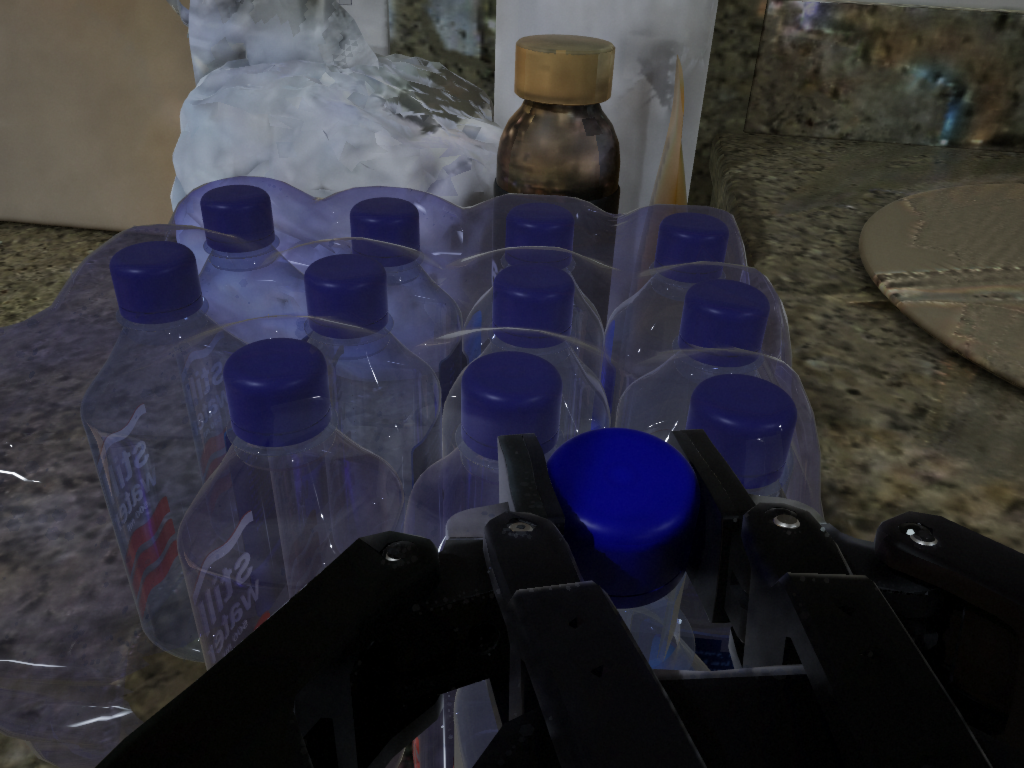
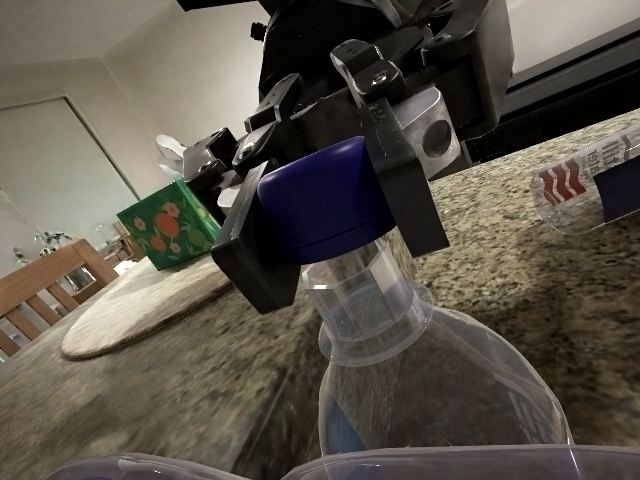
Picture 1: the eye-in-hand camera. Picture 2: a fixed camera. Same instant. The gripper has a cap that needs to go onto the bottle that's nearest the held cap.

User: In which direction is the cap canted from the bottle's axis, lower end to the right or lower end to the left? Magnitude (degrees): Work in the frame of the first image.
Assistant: right, 1°

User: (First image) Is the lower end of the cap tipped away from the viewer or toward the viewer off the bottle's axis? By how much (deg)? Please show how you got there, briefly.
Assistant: If it were straight, the cap would be seen about 48° from end-on
It's seen about 38° from end-on
Its upper end leans 48 - 38 = 10° toward the viewer, so its lower end points away from the viewer
So: away, 10°
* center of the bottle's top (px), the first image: (626, 569)
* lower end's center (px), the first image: (613, 546)
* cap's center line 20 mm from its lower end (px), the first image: (620, 476)
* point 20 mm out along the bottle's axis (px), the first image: (638, 491)
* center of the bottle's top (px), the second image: (342, 260)
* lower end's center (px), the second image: (343, 237)
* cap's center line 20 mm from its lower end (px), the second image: (311, 158)
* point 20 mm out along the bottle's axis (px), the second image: (304, 190)
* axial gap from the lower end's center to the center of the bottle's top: 5.7 mm
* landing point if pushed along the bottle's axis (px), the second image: (354, 256)
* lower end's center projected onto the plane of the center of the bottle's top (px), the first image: (610, 567)
